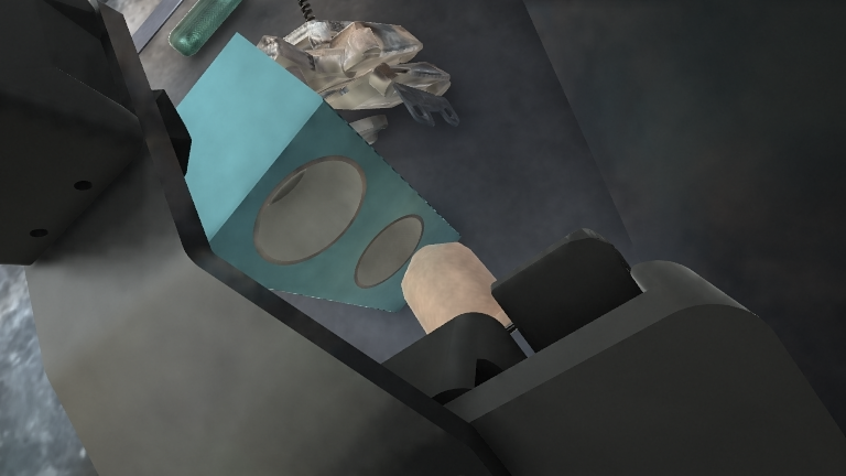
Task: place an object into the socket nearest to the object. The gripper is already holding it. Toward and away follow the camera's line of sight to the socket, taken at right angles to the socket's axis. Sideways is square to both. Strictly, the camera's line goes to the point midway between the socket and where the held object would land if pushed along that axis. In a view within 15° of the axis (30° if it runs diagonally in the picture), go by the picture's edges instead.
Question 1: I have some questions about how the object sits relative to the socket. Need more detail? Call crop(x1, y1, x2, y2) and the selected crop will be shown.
crop(290, 140, 520, 370)
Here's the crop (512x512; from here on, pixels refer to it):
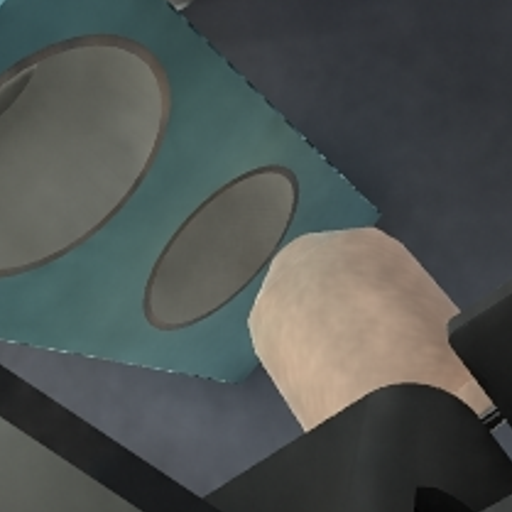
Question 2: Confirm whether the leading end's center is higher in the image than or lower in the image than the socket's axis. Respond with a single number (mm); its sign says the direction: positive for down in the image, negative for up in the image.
-7.8
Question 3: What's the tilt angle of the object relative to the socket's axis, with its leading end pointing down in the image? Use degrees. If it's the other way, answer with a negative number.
-12
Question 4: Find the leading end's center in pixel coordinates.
(294, 250)
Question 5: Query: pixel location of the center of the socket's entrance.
(225, 250)
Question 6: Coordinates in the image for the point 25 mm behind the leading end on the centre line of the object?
(380, 368)
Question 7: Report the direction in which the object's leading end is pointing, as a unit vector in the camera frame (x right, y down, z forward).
[-0.56, -0.75, 0.35]
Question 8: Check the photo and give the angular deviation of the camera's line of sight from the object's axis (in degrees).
71 degrees
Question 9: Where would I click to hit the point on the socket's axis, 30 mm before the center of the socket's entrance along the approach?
(348, 362)
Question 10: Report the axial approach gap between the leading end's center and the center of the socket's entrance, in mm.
9.6 mm
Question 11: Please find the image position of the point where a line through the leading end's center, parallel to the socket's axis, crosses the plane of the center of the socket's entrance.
(256, 217)
